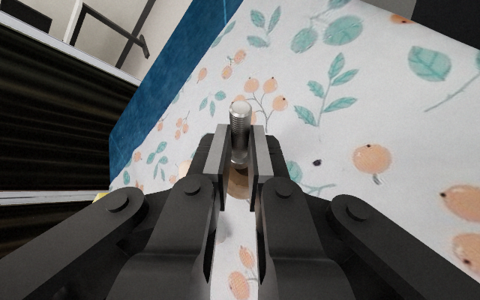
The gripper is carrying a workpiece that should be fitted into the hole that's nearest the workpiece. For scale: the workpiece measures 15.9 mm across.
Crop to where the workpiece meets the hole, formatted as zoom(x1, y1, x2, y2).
zoom(170, 80, 280, 190)
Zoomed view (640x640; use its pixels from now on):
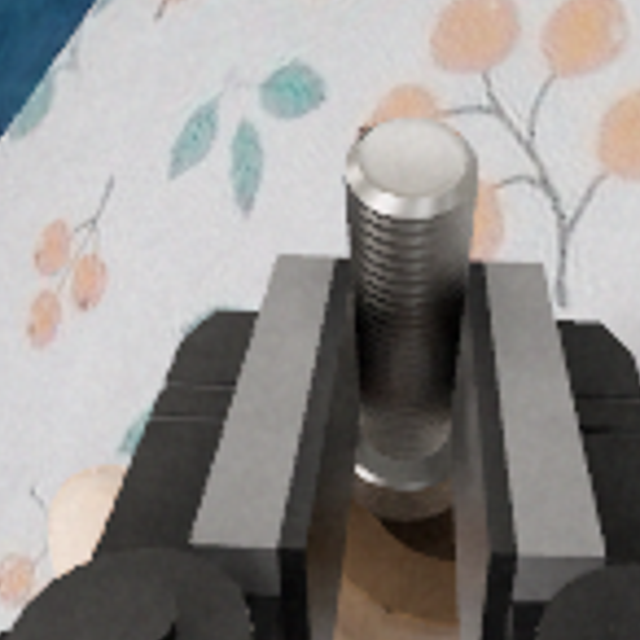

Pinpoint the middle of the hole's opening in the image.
(451, 477)

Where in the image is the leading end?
(405, 460)

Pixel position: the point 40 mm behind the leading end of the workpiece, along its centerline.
(410, 242)

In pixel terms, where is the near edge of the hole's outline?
(430, 557)

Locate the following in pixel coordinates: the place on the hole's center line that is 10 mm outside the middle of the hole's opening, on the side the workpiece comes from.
(464, 438)

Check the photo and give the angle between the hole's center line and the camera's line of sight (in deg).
27°

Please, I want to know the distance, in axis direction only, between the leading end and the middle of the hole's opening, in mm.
2.1 mm

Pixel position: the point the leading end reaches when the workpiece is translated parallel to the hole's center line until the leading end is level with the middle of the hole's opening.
(403, 468)

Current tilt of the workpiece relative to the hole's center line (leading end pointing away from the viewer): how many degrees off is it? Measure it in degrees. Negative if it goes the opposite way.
2

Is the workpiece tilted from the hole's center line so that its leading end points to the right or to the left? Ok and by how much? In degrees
right, 5°

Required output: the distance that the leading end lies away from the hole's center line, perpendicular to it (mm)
5.8 mm
